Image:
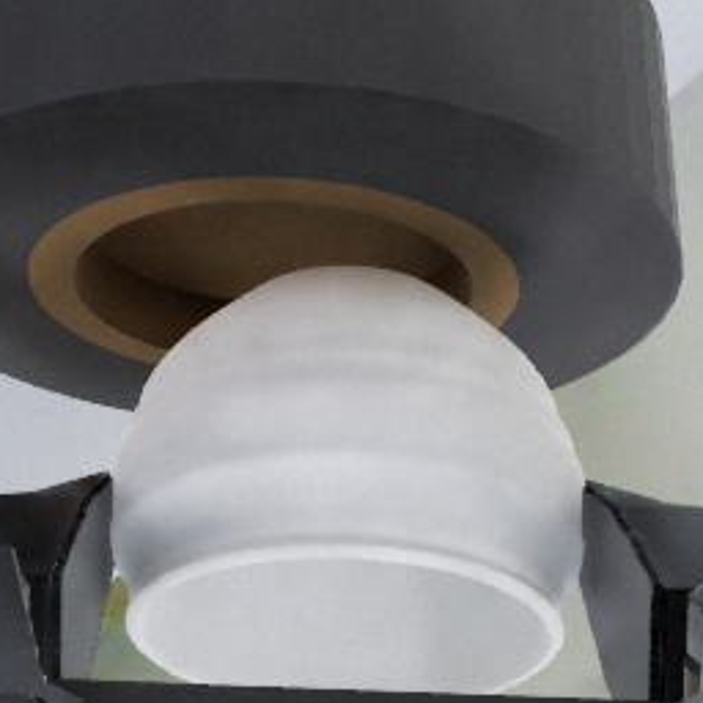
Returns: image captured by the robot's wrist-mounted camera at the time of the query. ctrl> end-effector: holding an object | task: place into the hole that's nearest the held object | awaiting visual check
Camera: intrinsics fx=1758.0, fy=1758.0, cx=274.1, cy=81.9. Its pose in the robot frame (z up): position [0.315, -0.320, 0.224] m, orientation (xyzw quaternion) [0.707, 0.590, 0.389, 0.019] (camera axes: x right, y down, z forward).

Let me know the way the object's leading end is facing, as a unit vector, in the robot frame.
[-0.29, 0.54, -0.79]
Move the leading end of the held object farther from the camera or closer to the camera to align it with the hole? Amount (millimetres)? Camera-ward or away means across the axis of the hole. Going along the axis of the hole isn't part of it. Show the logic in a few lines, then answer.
Leading end at x=348, y=322, hole at x=272, y=291
Gap along the axis ≈ 4.6 mm
Pushed straight in, it lands at x=349, y=292
Its miss has a component of 1.8 px closer to the camera
Scale that way ≈ 2.95 px/mm
Offset = 1.8 / 2.95 = 0.6 mm
Final answer: 0.6 mm farther
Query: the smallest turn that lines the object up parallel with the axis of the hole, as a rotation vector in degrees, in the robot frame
[0, 6, 4]
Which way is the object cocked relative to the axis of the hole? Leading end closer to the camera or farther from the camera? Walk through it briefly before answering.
If it were straight, the object would be seen about 67° from end-on
It's seen about 60° from end-on
Its tail end leans 67 - 60 = 7° closer to the camera, so its leading end points farther from the camera
Final answer: farther
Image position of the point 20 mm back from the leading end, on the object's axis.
x=346, y=454
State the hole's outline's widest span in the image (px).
399
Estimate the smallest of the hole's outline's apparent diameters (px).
166
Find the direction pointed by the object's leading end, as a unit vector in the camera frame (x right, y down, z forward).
[0.04, -0.79, 0.62]
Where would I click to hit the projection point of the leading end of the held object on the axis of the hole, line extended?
x=271, y=321
